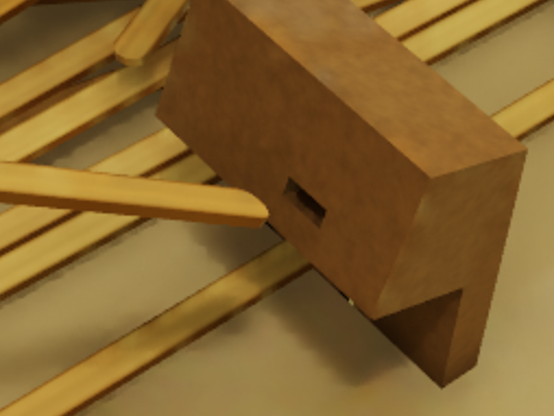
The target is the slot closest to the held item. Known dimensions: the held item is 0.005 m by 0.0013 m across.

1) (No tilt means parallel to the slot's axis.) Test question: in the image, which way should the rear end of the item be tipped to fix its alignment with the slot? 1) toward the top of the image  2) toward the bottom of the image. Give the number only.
2

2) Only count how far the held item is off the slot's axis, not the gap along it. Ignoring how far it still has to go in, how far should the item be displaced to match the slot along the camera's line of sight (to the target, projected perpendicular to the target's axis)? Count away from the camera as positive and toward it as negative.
+0.9 mm

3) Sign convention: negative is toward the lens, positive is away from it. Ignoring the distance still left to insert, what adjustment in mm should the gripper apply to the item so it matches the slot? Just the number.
0.9

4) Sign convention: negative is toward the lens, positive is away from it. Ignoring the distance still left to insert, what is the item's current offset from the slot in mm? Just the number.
-0.9

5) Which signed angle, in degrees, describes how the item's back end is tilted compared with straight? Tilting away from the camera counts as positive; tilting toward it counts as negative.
-7°

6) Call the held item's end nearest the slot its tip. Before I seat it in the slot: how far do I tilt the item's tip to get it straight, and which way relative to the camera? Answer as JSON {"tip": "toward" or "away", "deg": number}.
{"tip": "toward", "deg": 7}

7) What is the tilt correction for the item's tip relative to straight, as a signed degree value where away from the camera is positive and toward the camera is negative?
-7°
